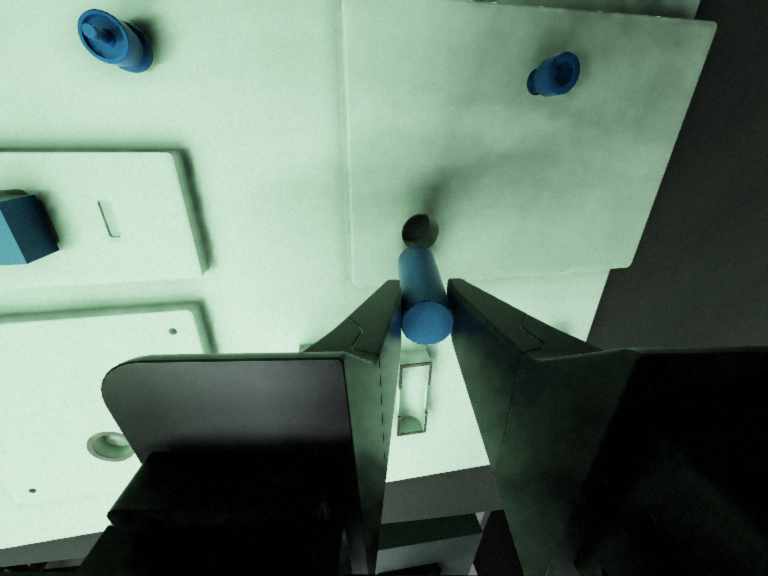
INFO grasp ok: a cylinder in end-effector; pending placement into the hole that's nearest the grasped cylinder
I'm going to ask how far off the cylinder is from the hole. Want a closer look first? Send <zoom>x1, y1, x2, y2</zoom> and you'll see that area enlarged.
<zoom>370, 170, 540, 340</zoom>
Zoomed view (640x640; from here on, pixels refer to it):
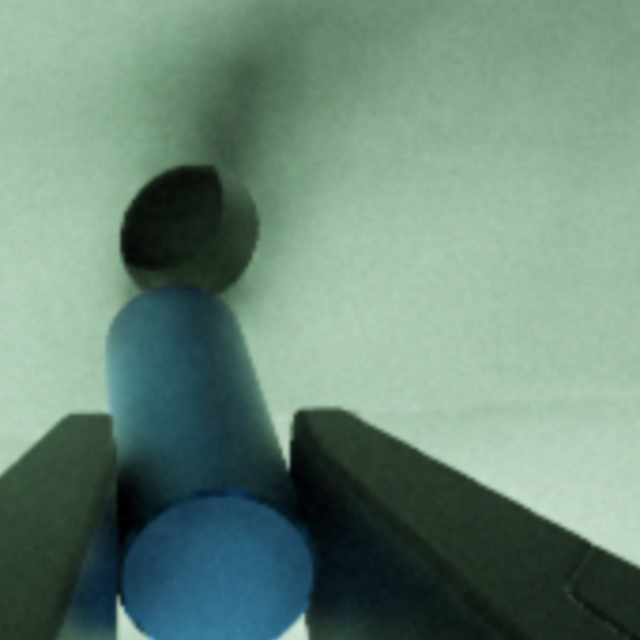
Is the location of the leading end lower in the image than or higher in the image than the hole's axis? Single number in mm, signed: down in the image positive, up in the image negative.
10.9
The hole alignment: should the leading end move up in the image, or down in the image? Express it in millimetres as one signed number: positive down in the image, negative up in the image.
-10.9
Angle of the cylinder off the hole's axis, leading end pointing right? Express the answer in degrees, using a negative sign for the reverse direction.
12
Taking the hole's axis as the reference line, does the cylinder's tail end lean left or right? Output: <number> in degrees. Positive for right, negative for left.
-12
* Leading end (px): [174, 348]
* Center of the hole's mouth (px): [190, 236]
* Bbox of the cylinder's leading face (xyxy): [104, 282, 243, 411]
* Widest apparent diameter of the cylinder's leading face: 139 px
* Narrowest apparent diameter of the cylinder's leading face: 128 px
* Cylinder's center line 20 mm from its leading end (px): [187, 421]
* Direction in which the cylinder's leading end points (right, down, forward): [0.02, -0.44, 0.90]
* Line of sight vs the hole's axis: 23°
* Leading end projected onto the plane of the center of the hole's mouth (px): [156, 325]
